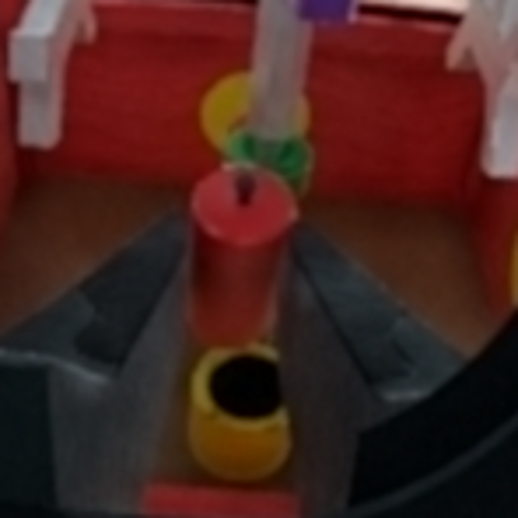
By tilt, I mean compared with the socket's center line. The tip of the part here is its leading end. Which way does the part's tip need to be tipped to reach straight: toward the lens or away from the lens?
Toward the lens, by 10°.
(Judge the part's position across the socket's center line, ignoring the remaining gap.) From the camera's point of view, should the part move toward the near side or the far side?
Toward the near side.
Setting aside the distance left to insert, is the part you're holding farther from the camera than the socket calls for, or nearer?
Farther
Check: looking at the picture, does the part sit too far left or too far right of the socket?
Too far left
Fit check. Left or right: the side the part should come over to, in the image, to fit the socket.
Right
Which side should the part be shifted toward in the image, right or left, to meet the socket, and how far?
Right, 5 mm
